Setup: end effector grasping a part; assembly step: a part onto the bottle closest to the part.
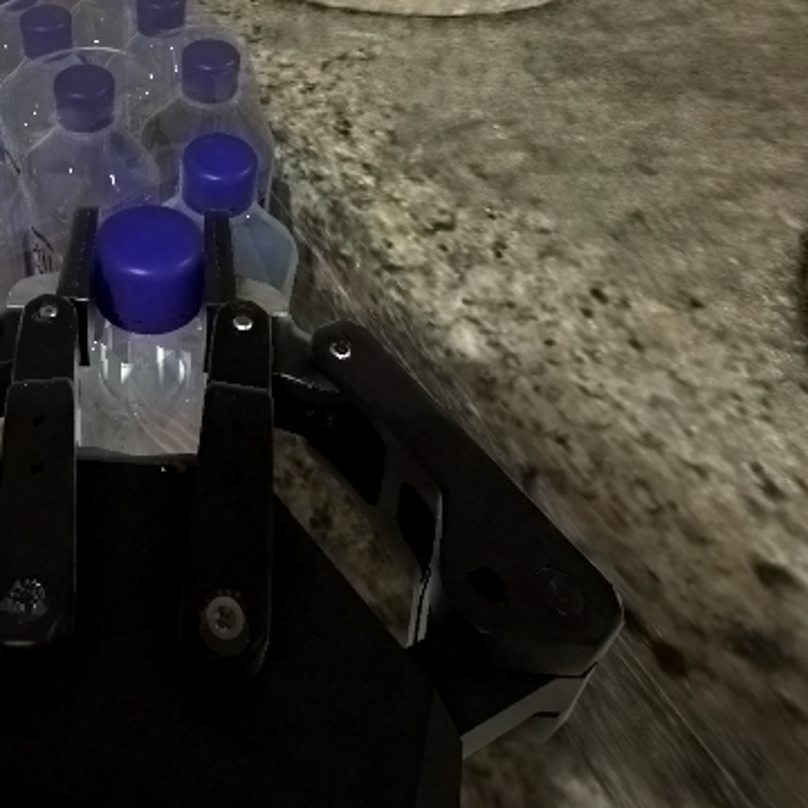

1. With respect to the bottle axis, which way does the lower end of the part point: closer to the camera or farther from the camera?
closer

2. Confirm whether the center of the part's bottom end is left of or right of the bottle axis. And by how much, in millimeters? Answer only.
right, 1.8 mm

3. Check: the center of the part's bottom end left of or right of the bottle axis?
right
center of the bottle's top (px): (142, 333)
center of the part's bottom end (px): (148, 293)
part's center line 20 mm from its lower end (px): (149, 233)
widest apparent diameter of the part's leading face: 109 px
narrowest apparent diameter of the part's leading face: 78 px
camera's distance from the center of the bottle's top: 19.6 cm
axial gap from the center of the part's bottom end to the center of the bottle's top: 17.9 mm
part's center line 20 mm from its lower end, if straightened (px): (148, 242)
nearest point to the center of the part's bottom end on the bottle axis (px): (142, 293)
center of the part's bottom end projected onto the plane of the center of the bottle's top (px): (148, 333)
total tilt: 9°
